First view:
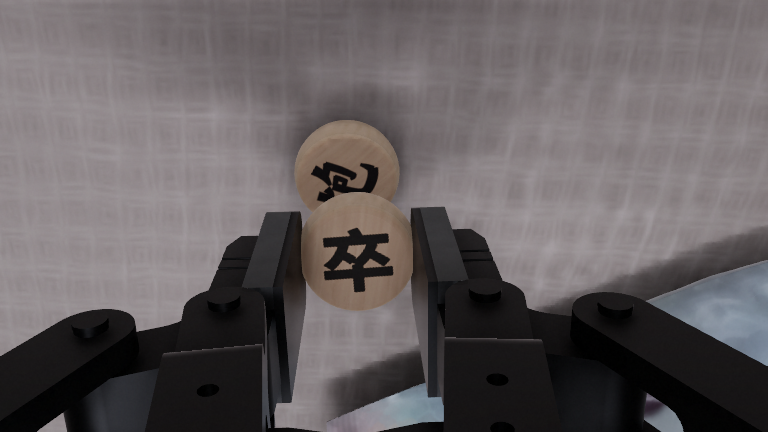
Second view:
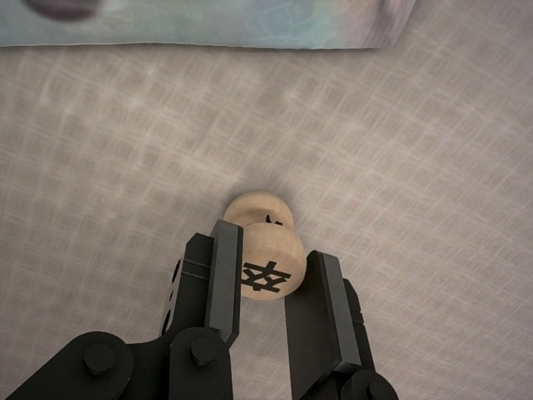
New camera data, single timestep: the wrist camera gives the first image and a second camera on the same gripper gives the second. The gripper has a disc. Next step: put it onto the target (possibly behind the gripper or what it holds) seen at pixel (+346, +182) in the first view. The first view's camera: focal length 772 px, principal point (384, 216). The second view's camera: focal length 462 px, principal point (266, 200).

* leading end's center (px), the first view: (357, 242)
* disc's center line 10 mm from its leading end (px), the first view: (357, 259)
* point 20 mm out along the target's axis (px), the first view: (344, 225)
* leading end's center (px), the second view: (264, 248)
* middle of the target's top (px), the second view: (259, 235)
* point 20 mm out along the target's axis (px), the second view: (264, 275)
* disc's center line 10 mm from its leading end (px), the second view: (263, 274)
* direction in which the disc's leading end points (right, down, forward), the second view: [0.00, -0.66, 0.75]
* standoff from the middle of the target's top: 16.0 mm
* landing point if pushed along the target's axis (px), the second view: (260, 218)
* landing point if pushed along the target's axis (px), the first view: (358, 207)
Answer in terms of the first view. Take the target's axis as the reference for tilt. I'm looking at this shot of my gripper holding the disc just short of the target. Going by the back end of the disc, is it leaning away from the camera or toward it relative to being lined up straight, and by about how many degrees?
Toward the camera, 10°
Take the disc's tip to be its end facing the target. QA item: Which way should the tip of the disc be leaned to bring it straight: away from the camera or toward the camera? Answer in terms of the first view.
The tip should be leaned 10° toward the camera.
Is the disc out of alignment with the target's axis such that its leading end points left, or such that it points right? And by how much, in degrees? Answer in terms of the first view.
0°
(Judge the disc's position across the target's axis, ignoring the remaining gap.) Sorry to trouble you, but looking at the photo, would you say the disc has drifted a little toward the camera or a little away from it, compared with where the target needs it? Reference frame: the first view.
away
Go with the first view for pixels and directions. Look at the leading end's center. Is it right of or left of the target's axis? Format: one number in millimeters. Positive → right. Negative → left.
3.0
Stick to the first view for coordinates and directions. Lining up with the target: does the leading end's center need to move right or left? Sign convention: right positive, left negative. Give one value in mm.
-3.0
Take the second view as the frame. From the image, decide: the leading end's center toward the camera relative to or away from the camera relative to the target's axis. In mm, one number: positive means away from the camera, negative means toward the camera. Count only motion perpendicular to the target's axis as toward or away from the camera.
-6.9
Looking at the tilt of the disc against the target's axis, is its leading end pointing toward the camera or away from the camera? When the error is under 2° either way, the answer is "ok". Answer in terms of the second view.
toward
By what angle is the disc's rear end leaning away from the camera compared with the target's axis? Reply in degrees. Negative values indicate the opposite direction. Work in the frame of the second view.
8
